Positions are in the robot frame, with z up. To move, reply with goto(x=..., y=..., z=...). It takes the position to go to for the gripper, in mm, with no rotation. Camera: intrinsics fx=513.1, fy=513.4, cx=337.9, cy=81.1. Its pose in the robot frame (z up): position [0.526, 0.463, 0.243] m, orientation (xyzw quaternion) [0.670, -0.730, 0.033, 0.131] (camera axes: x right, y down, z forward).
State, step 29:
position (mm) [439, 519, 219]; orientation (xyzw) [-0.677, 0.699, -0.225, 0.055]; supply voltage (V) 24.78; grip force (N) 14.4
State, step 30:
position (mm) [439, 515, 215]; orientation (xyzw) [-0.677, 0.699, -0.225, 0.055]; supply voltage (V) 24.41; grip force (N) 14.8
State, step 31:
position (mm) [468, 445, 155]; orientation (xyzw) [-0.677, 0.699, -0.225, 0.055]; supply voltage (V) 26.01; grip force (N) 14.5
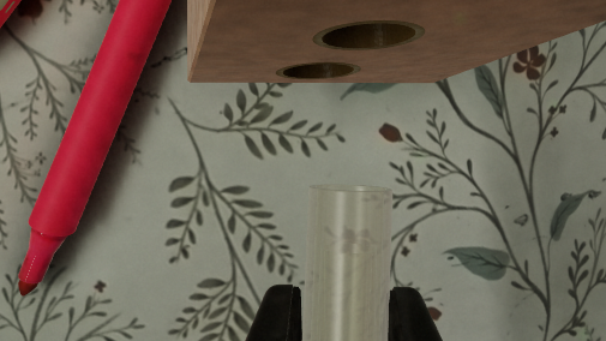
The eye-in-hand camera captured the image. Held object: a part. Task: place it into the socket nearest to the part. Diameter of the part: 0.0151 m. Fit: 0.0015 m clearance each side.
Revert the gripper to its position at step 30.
goto(x=439, y=515, z=215)

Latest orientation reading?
[-0.677, 0.699, -0.225, 0.055]

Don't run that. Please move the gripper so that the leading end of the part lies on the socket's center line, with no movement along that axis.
goto(x=467, y=439, z=154)

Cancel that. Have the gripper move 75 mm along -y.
goto(x=468, y=370, z=155)
